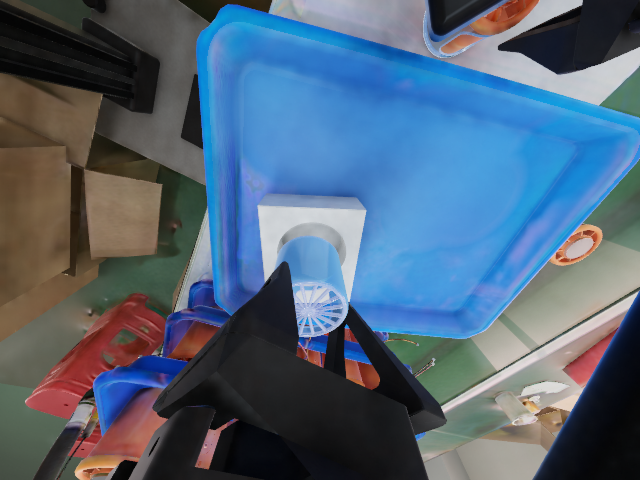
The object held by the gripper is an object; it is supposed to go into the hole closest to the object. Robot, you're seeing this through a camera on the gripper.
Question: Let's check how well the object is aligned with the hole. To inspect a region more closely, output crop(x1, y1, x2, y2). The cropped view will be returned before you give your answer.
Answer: crop(230, 190, 400, 360)
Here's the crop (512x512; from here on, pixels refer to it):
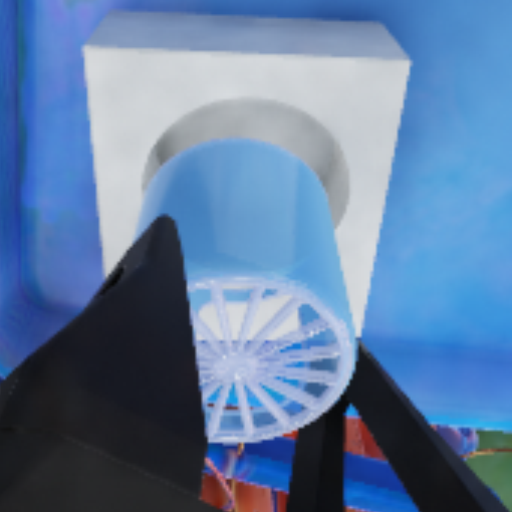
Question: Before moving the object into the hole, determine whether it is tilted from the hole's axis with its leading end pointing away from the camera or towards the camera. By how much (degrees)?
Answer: Towards, 0.3°
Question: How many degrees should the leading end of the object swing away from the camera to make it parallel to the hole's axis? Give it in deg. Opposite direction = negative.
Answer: 0.3
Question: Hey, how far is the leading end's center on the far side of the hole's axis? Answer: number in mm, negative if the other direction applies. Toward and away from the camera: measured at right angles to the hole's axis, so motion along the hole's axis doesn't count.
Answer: 8.3
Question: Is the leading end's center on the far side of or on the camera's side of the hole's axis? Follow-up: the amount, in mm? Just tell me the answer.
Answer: Far side, 8.3 mm
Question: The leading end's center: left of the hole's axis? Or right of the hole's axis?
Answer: Left
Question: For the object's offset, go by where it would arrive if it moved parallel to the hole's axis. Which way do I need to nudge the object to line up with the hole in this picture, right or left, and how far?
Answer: Right, 3.4 mm
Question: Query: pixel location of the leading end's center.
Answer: (236, 220)
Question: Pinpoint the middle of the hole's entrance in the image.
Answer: (247, 193)
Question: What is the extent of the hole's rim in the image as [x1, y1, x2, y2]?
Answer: [142, 97, 350, 274]
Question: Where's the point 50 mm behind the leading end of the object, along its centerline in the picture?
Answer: (234, 351)
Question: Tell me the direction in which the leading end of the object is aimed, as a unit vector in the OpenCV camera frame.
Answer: [-0.04, -0.48, 0.88]
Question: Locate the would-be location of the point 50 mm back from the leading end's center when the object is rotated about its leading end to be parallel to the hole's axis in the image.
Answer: (235, 351)
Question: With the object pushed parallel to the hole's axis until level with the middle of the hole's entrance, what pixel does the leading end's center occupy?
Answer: (236, 216)
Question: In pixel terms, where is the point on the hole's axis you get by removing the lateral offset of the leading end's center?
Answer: (247, 196)
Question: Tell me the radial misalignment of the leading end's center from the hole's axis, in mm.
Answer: 9.0 mm
